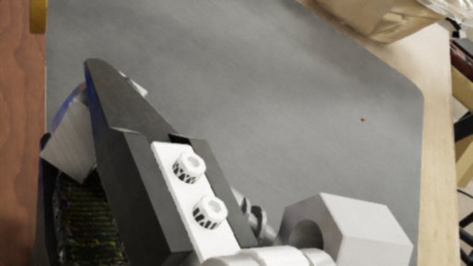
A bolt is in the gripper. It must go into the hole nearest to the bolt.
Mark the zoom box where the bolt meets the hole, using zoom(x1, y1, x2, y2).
zoom(240, 146, 360, 266)
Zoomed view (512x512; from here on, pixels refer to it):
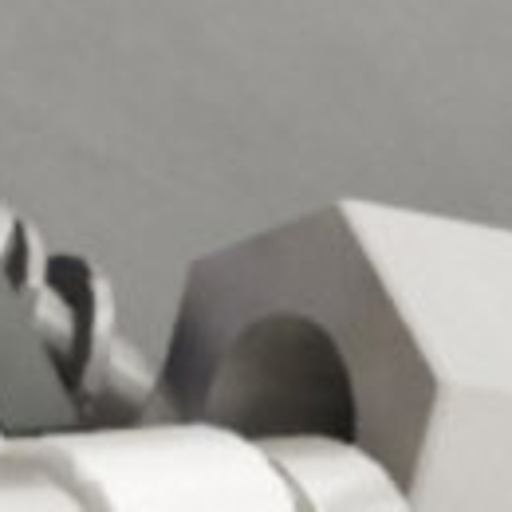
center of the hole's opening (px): [275, 433]
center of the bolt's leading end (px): [163, 435]
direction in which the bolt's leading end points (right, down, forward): [0.81, 0.57, 0.13]
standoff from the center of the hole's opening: 2.2 mm
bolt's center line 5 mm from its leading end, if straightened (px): [95, 426]
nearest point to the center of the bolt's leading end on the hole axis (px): [245, 429]
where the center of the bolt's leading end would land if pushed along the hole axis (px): [192, 438]
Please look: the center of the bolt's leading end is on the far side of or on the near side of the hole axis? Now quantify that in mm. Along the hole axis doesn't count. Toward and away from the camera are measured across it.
far side, 7.8 mm
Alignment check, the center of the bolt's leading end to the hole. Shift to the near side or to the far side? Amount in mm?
near side, 7.8 mm
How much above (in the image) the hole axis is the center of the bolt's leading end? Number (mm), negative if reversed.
-0.9
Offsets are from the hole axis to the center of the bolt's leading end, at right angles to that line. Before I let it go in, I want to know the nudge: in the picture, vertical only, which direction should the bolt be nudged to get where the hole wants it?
Up
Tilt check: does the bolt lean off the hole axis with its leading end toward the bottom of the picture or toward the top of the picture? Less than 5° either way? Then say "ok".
down
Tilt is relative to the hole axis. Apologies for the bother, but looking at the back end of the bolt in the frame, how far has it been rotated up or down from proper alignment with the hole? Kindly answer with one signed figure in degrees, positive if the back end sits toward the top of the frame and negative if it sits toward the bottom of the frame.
+26°
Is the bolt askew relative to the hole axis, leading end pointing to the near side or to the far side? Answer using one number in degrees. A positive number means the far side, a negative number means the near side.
-17
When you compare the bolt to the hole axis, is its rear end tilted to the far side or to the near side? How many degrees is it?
far side, 17°
